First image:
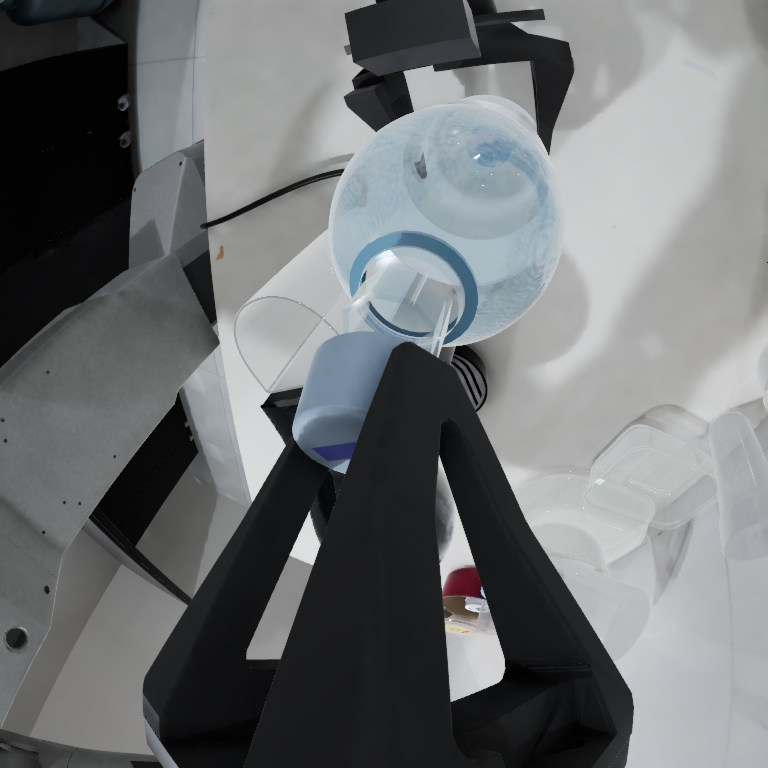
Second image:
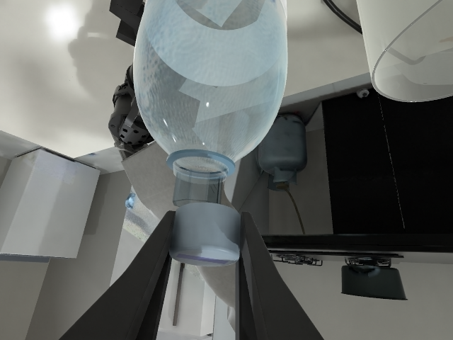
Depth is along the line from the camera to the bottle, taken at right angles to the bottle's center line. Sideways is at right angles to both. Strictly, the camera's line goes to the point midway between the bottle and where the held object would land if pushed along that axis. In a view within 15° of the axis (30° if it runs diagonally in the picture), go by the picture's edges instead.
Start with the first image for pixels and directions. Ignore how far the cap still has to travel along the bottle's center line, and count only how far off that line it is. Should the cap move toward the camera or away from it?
toward
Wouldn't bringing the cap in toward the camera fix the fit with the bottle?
Yes
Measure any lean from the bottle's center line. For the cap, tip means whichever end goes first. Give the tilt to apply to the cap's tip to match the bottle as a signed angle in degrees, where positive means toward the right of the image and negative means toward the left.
+11°
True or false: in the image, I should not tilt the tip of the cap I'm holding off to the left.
True
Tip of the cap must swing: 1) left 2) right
2
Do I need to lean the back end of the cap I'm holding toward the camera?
Yes.
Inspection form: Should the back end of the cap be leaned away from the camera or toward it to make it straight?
The back end should be leaned 6° toward the camera.
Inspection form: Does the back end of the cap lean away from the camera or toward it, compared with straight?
The back end leans 6° away from the camera.
